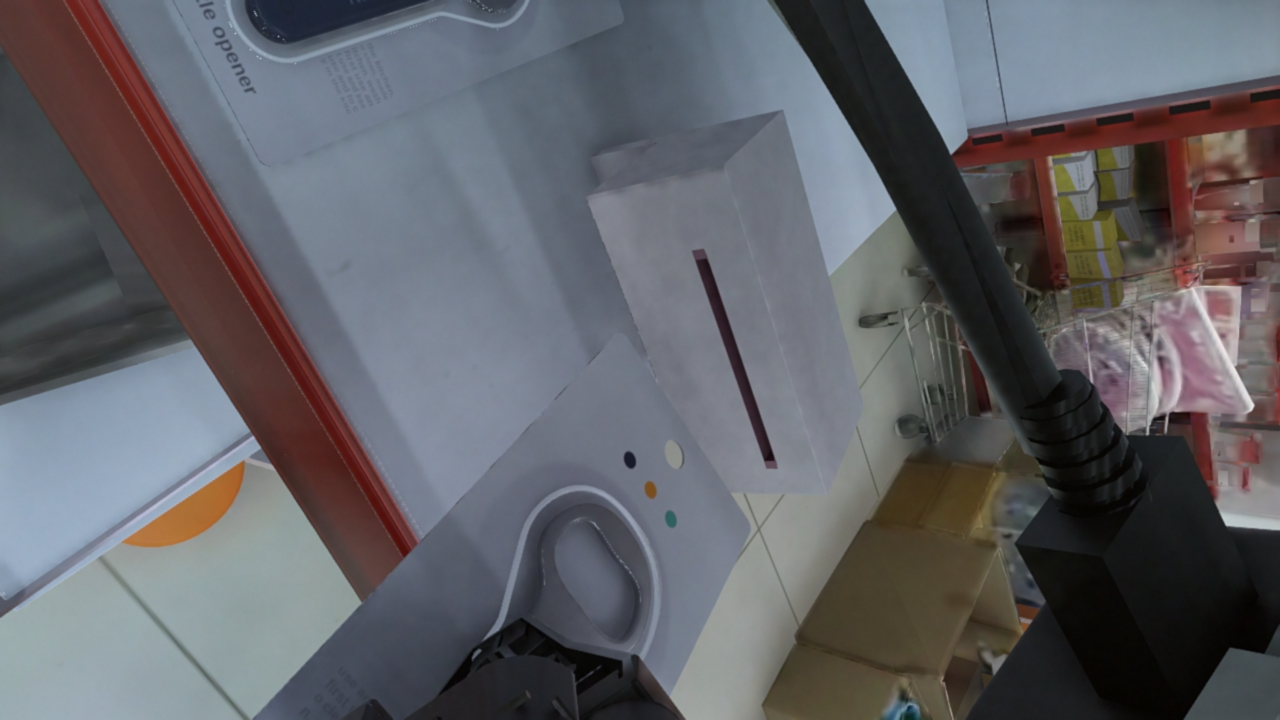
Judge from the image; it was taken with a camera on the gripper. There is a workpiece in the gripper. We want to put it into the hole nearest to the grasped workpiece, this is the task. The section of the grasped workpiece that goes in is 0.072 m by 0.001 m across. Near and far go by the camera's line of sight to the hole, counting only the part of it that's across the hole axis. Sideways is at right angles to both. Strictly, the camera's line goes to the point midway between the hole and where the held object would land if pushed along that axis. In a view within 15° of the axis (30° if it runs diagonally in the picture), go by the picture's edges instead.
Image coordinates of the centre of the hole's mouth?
(737, 366)
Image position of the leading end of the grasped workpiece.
(688, 432)
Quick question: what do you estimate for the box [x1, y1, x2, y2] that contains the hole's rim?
[695, 258, 775, 461]
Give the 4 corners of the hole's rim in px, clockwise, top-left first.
(695, 260), (707, 258), (775, 461), (764, 461)
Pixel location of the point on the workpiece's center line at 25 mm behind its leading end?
(653, 485)
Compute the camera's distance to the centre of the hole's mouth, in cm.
25.6 cm
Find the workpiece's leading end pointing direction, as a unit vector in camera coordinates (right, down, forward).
[0.42, -0.50, 0.76]
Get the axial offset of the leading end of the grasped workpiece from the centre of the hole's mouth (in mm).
35
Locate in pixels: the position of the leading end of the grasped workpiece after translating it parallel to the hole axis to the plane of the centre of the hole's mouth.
(731, 368)
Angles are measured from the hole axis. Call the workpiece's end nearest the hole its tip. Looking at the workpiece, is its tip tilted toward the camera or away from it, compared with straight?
away
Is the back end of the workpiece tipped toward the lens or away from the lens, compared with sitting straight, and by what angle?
Toward the lens, 2°
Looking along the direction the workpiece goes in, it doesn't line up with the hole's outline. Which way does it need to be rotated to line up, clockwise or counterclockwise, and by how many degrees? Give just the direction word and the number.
clockwise 15
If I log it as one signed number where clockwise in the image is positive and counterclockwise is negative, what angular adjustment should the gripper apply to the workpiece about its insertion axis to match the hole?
15°
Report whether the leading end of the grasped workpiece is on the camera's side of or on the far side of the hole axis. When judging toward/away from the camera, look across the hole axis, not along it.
Far side
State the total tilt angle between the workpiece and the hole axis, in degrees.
2
